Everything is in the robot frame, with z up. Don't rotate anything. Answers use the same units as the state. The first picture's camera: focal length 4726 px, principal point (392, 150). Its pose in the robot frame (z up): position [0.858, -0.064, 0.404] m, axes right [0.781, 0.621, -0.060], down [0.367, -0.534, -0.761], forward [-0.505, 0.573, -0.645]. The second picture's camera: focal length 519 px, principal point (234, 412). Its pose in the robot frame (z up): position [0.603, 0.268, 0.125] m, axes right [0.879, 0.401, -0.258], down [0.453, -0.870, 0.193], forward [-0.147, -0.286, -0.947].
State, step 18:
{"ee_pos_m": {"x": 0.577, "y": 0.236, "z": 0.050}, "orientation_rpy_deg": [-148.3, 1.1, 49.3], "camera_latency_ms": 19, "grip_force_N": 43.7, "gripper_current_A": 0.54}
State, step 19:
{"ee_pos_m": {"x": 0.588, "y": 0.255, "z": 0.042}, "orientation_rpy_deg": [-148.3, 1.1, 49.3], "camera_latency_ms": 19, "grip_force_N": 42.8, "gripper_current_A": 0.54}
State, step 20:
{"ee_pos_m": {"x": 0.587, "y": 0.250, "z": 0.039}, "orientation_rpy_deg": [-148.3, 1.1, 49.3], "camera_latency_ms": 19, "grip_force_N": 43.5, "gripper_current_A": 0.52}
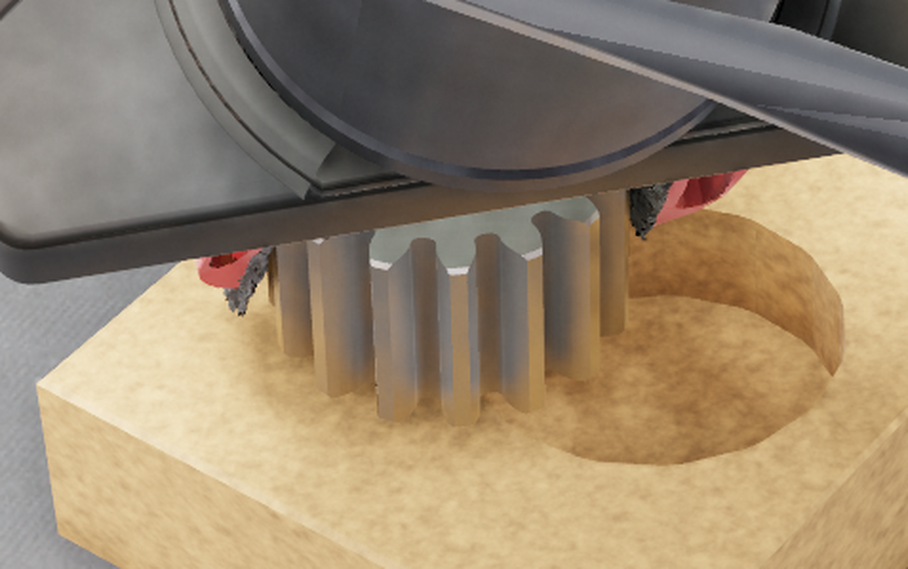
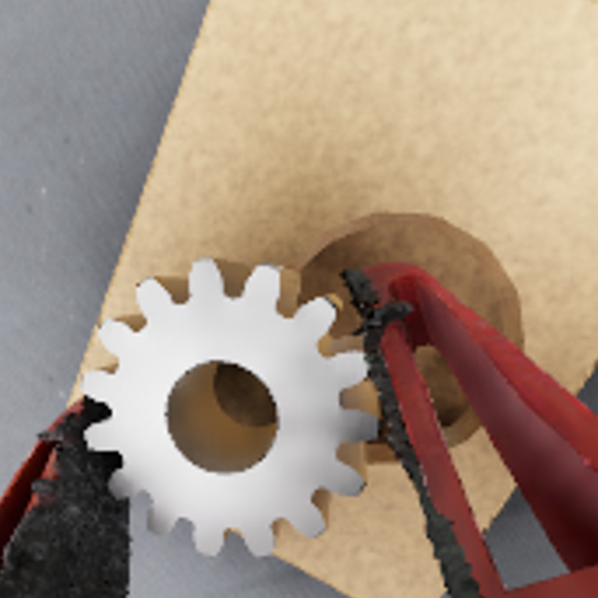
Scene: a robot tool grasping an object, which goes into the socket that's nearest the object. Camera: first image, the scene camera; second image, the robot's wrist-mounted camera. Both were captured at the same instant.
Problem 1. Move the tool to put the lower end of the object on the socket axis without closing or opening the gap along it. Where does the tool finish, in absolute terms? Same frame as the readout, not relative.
{"x": 0.604, "y": 0.266, "z": 0.039}

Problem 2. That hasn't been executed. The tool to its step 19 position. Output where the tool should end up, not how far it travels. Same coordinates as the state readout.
{"x": 0.588, "y": 0.255, "z": 0.042}
